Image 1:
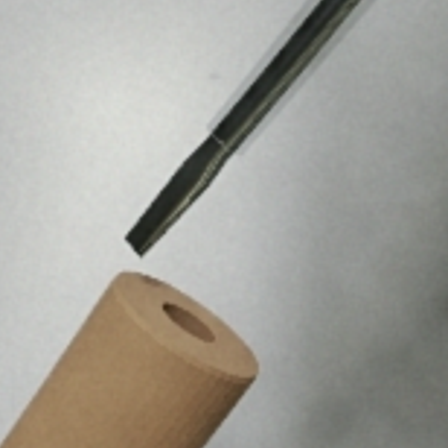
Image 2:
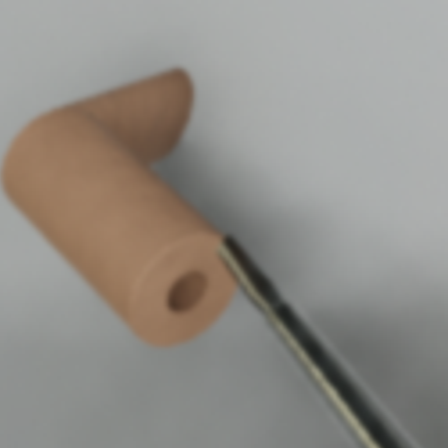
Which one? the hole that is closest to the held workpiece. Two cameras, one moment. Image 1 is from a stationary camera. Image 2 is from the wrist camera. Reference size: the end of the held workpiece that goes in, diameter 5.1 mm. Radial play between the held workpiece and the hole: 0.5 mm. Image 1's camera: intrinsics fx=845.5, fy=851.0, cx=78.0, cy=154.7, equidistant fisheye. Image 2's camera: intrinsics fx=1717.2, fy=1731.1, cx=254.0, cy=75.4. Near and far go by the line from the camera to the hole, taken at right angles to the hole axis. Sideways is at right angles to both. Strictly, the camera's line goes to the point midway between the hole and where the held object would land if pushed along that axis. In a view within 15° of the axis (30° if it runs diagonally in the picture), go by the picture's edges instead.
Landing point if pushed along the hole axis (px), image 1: (119, 268)

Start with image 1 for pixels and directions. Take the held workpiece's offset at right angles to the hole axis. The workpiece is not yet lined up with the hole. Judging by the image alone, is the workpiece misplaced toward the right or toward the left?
Toward the left

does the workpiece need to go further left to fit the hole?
no

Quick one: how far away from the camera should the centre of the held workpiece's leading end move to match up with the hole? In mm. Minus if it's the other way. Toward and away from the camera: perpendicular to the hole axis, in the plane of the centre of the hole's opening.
-1.8
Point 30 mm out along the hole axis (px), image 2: (330, 433)
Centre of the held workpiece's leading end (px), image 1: (132, 248)
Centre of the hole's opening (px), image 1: (188, 322)
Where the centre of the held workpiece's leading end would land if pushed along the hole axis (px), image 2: (211, 232)
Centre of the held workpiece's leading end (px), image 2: (222, 242)

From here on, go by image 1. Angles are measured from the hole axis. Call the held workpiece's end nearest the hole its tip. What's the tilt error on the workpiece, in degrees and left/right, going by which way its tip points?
7° left

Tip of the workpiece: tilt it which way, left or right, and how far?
7° to the right
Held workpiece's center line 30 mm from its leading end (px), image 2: (356, 409)
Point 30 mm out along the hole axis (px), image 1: (367, 53)
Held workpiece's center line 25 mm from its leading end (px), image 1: (301, 47)

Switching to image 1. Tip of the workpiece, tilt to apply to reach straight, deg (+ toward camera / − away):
2°

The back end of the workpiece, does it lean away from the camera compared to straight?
No
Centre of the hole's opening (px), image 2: (187, 291)
